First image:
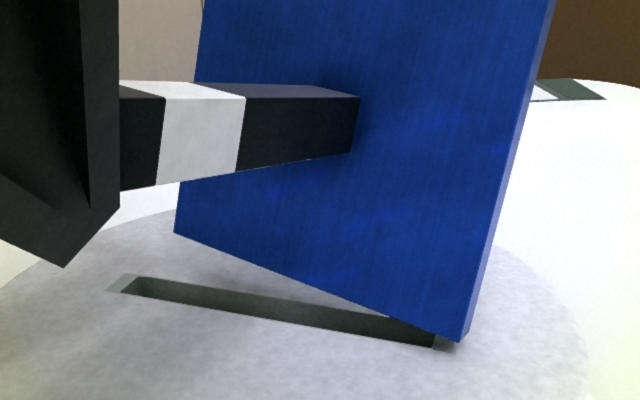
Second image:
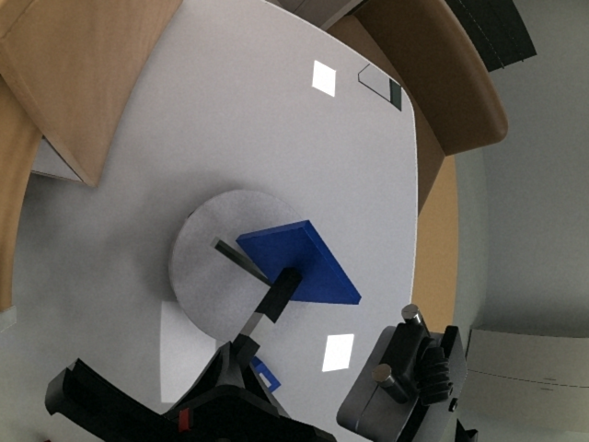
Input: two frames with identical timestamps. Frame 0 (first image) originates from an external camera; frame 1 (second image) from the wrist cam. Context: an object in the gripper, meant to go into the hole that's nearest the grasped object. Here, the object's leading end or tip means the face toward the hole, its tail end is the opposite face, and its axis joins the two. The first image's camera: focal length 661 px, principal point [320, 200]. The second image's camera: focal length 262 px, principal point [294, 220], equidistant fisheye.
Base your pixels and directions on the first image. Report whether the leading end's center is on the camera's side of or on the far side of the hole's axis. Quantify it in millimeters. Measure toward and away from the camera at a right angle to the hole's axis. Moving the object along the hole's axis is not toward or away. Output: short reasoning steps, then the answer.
The first image: leading end at [308, 278], hole at [271, 308]
The second image: leading end at [265, 269], hole at [252, 268]
Let g be the gap along the axis, d the offset away from the first image's camera, and s the offset to the right in the first image
s ≈ 8.9 mm
In the first image it looks 6.3 mm out along the axis: 0.85 g + 0.53 d - 0.02 s = 6.3
In the second image it looks -1.1 mm across the axis (down is positive): -1.0 d + 0.01 s = -1.1
Solving: g = 6.9 mm, d = 1.2 mm
Final answer: Far side, 1.2 mm
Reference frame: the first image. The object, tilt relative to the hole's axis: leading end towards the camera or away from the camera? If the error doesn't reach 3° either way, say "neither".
Towards
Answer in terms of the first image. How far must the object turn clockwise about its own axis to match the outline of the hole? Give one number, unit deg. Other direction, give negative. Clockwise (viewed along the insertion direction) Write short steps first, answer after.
Across its leading end, its midline runs from [182, 230] to [464, 338]
Matched to the hole, that would run from [165, 236] to [470, 326]
So it's rolled about 11° clockwise
Final answer: -11
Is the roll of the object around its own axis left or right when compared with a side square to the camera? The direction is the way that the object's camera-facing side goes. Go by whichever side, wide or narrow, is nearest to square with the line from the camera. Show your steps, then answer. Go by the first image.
Across its leading end, its midline runs from [182, 230] to [464, 338]
Square to the camera, that would run from [148, 247] to [468, 309]
So it's rolled about 26° left
Final answer: Left
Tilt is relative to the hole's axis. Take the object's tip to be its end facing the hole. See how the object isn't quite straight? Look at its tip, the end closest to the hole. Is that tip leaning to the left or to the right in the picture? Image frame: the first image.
Left
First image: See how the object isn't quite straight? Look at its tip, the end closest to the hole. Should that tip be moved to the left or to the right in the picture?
Right
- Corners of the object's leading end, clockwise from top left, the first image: [172, 233], [191, 227], [469, 332], [458, 344]
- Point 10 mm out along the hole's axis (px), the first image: [269, 270]
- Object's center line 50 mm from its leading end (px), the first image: [349, 63]
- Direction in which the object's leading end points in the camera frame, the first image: [-0.18, 0.95, 0.25]
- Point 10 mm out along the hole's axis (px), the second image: [257, 269]
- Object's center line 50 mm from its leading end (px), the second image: [307, 268]
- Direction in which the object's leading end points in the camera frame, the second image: [-0.69, 0.16, 0.70]
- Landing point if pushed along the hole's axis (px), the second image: [261, 269]
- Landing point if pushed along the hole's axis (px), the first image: [308, 304]
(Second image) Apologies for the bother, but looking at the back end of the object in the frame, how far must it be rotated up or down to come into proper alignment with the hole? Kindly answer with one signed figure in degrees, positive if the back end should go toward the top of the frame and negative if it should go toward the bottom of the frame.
-7°
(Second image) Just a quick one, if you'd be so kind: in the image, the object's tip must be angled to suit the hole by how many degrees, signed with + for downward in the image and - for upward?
-7°
